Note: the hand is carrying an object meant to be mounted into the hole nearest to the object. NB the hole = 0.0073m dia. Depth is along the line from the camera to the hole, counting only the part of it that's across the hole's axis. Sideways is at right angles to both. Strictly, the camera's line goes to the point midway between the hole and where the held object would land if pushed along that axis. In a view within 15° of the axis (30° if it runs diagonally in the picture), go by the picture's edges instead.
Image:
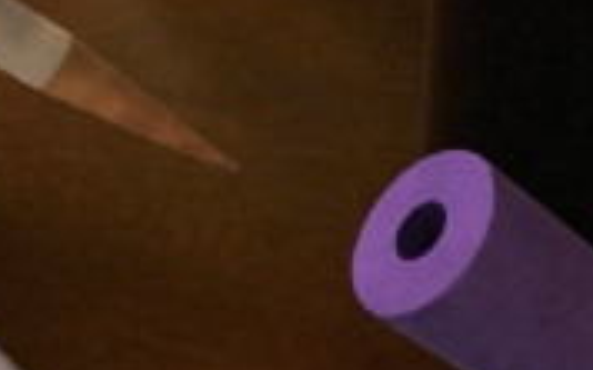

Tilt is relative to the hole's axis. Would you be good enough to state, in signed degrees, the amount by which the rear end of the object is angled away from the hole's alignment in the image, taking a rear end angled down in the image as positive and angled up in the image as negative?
+3°
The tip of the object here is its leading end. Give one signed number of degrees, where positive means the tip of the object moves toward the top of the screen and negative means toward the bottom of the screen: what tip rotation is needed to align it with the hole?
-3
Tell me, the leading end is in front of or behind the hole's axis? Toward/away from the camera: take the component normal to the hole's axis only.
behind
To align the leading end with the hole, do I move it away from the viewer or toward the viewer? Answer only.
toward
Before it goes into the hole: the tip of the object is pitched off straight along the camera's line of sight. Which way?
Toward the lens
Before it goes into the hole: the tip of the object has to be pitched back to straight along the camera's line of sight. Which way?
Away from the lens
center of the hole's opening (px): [420, 230]
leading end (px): [239, 173]
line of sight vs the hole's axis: 54°
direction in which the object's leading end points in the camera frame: [0.68, 0.45, 0.58]
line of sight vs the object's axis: 66°
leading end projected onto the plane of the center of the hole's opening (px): [374, 263]
